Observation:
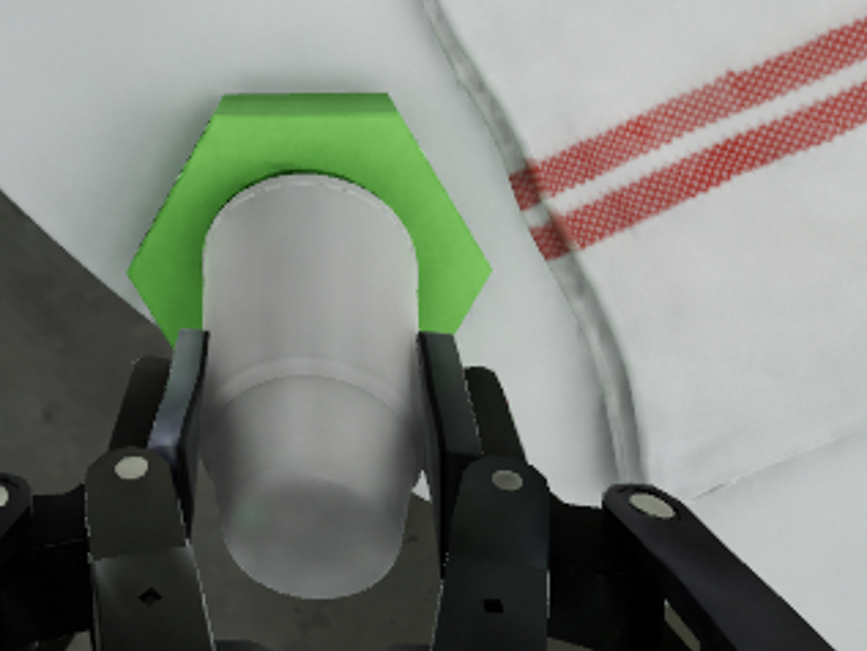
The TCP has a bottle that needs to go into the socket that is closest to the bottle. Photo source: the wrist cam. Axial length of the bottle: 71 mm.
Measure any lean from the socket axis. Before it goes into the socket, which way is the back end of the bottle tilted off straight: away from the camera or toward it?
The back end is tilted 15° away from the camera.
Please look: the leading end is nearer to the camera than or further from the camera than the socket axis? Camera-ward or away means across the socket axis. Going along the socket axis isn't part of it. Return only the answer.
Nearer
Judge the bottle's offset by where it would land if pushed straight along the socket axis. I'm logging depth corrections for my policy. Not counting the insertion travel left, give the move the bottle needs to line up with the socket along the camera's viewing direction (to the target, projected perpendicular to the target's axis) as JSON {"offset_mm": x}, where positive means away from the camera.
{"offset_mm": 3.7}
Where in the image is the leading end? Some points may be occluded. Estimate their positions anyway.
(309, 266)
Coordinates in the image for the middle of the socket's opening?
(308, 272)
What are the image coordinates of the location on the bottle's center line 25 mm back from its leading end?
(310, 338)
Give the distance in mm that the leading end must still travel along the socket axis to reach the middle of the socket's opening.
7.4 mm
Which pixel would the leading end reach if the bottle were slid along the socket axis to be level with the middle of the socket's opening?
(309, 255)
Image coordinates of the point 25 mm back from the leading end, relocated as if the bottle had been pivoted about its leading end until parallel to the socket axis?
(311, 307)
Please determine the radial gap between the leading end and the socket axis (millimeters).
3.7 mm
